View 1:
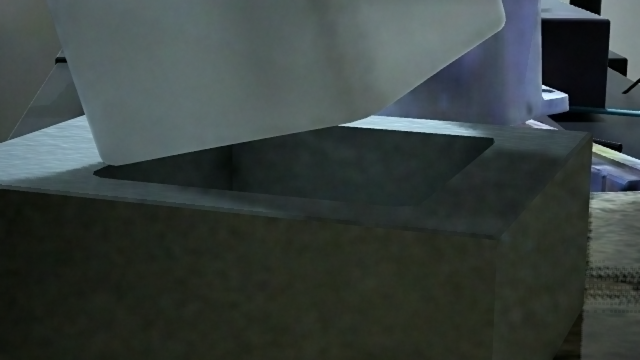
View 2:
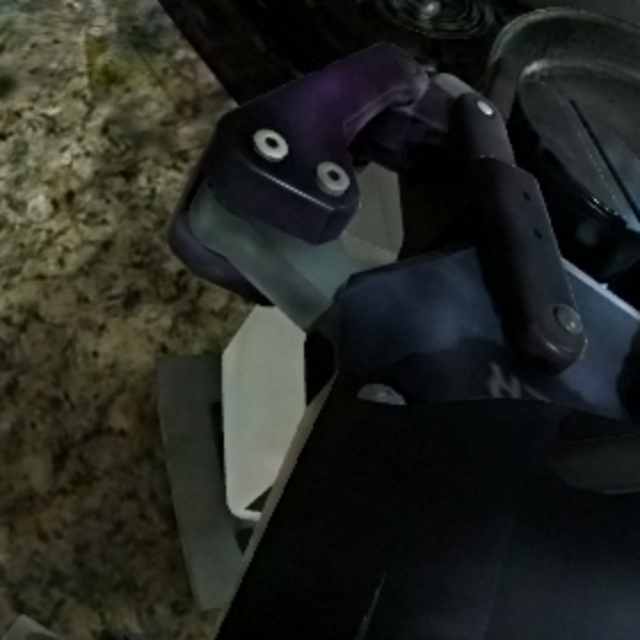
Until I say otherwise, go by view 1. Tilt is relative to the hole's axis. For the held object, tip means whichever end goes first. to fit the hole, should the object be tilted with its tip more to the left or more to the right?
left

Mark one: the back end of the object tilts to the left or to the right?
left

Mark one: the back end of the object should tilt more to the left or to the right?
right

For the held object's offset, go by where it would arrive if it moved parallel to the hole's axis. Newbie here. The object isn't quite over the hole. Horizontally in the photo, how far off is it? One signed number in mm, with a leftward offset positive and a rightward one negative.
-1.2 mm

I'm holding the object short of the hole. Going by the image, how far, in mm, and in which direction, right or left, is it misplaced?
1.2 mm, right

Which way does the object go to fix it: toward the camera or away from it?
Away from the camera, 4.1 mm.
